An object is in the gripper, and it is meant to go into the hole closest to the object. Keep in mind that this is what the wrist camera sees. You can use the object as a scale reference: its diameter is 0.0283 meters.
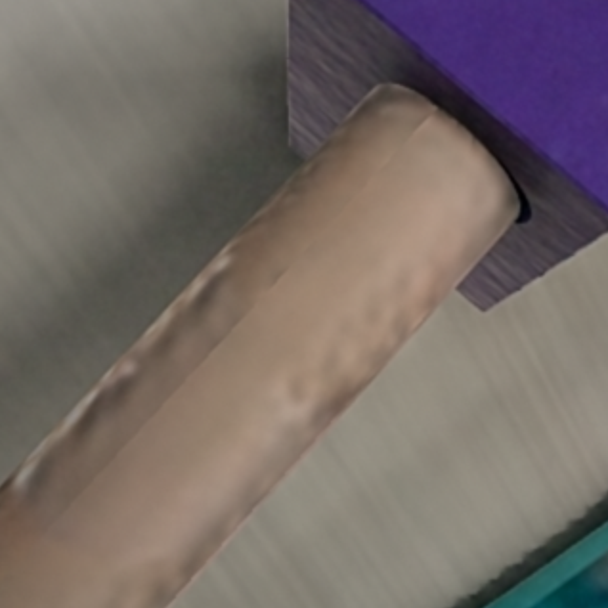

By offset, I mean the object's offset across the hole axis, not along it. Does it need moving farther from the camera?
Yes.

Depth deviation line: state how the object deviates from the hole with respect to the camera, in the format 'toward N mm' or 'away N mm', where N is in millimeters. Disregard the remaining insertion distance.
toward 8.6 mm
